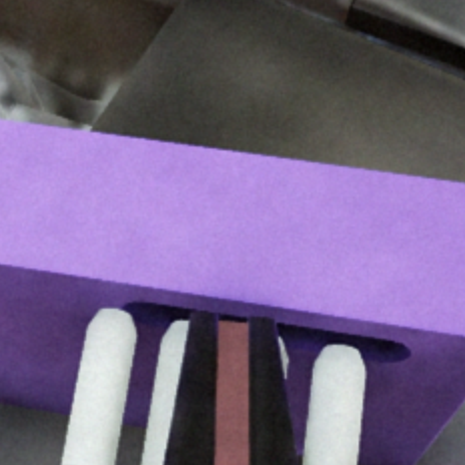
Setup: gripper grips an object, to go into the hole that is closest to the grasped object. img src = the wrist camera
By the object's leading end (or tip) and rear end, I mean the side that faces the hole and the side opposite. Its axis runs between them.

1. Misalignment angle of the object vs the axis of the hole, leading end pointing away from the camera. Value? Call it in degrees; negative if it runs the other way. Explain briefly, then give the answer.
If it were straight, the object would be seen about 68° from end-on
It's seen about 71° from end-on
Its rear end leans 71 - 68 = 3° farther from the camera, so its leading end points closer to the camera
So: -3
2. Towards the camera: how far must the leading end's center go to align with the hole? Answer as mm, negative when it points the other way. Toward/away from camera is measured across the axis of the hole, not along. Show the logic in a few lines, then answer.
Leading end at (226, 332), hole at (263, 332)
Gap along the axis ≈ 0.6 mm
Pushed straight in, it lands at (227, 329)
Its miss has a component of 2.4 px farther from the camera
Scale that way ≈ 2.21 px/mm
Offset = 2.4 / 2.21 = 1.1 mm
So: 1.1
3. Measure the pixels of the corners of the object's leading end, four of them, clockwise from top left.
(93, 304), (367, 347), (359, 360), (95, 318)
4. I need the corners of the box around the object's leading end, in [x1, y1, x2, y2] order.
[93, 304, 367, 360]
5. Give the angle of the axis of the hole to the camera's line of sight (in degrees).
68 degrees
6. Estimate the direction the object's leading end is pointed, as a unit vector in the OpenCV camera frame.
[0.19, -0.91, 0.36]
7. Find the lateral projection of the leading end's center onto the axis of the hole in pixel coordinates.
(263, 335)
